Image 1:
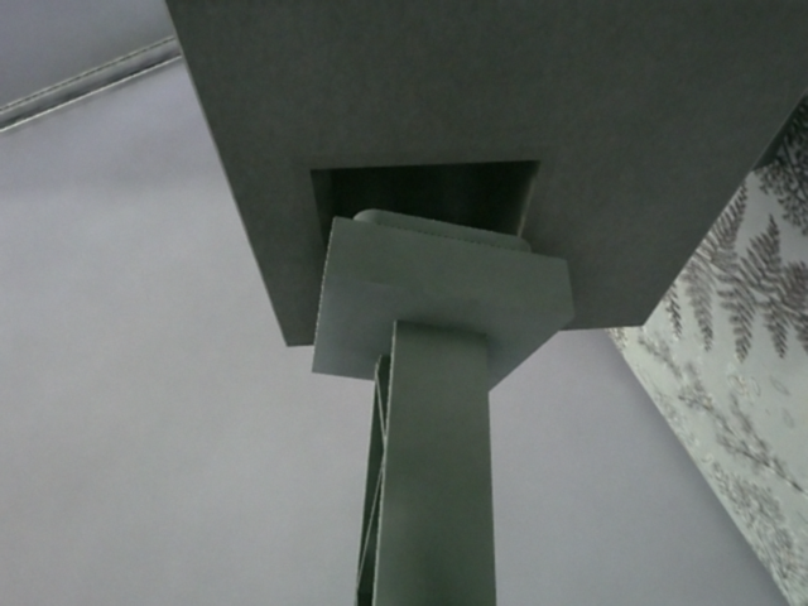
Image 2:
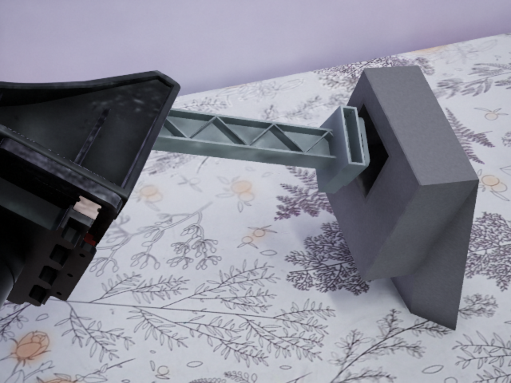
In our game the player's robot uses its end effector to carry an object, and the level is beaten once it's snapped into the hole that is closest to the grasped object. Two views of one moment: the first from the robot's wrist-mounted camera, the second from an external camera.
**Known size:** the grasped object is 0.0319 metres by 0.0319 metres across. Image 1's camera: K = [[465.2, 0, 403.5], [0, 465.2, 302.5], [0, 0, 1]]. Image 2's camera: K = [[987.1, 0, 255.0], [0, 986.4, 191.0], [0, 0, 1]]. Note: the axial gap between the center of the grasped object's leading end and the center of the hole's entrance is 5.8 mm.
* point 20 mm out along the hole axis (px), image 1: [436, 344]
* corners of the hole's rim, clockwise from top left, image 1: [309, 169], [541, 159], [502, 303], [336, 312]
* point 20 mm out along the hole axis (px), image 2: [328, 154]
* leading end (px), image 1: [425, 272]
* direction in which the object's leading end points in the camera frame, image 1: [0.06, -0.86, 0.51]
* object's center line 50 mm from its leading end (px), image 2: [261, 140]
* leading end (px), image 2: [354, 152]

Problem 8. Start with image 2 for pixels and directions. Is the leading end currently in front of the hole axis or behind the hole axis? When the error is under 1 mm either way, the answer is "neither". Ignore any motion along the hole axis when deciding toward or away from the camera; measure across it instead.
neither
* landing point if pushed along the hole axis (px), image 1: [422, 248]

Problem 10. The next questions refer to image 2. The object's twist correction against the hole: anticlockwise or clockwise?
The twist correction is anticlockwise.
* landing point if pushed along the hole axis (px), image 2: [364, 151]
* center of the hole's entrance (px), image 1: [423, 247]
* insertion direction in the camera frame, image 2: [0.92, -0.09, 0.38]

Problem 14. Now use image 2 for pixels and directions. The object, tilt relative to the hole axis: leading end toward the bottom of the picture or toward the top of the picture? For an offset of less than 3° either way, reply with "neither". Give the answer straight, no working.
down

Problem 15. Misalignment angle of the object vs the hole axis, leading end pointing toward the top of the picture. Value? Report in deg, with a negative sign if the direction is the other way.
-11

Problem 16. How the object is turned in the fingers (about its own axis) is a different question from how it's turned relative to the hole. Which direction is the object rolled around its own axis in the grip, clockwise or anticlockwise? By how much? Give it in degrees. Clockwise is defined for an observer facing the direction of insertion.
clockwise, 2°
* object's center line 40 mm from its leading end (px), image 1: [414, 544]
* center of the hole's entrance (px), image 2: [364, 151]

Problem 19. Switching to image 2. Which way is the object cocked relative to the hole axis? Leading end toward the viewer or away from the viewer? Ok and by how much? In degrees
away, 1°

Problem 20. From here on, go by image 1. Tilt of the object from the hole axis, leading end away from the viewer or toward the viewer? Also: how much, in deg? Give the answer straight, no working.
toward, 7°

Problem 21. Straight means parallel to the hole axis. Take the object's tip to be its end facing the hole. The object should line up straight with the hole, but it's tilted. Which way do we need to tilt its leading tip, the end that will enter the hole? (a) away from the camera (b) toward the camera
a

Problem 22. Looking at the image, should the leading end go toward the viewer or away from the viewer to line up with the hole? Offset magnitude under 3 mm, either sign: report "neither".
neither
